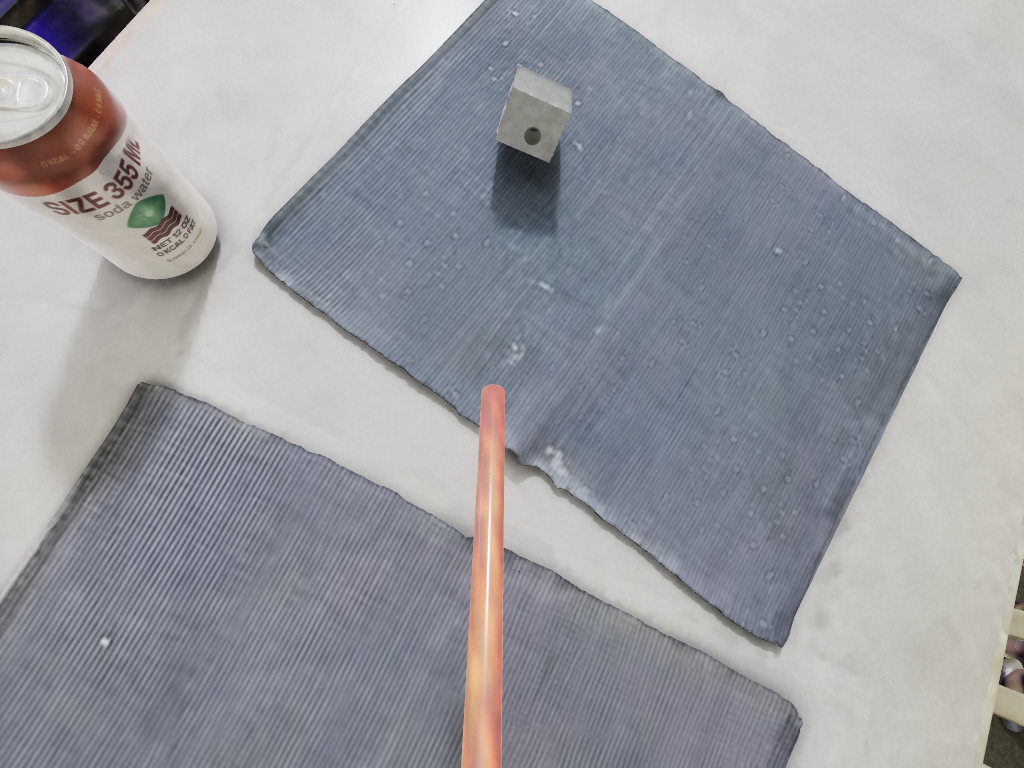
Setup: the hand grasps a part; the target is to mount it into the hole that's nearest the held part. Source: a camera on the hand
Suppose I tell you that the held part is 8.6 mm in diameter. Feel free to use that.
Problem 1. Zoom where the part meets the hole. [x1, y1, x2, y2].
[260, 0, 730, 470]
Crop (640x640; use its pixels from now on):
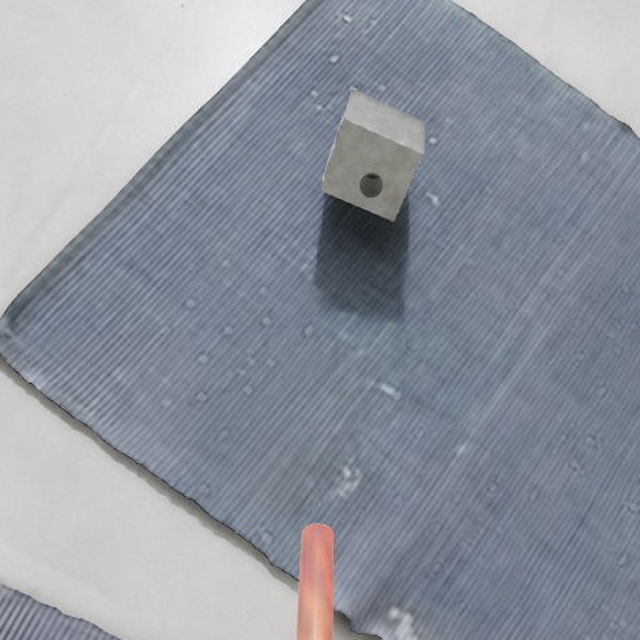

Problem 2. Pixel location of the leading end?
[317, 533]

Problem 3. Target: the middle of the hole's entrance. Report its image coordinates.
[371, 185]

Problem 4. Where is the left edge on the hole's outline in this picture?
[359, 183]

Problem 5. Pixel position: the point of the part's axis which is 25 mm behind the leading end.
[315, 611]

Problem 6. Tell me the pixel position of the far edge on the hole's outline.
[369, 197]

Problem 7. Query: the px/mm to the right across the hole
2.1

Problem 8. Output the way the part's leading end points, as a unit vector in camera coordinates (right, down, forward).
[0.00, -0.75, 0.67]

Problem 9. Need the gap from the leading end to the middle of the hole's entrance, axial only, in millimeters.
214 mm

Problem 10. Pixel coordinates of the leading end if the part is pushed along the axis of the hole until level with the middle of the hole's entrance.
[370, 191]

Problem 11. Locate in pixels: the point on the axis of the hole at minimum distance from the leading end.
[318, 526]

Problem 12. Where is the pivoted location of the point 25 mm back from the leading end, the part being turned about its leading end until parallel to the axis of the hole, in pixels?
[305, 612]

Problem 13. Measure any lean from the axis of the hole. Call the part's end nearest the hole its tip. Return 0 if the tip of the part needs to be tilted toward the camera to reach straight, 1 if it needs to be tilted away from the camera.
0

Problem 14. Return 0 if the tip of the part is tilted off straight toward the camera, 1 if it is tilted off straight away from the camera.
1

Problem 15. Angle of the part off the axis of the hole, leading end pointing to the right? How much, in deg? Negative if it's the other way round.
-5

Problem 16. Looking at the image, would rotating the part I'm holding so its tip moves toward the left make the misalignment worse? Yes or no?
Yes

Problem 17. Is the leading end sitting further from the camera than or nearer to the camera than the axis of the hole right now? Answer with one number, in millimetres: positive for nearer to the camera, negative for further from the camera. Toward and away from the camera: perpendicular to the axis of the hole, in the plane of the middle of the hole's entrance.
-3

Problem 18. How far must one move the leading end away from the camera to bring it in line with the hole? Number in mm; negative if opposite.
-3

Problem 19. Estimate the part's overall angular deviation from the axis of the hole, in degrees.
6°
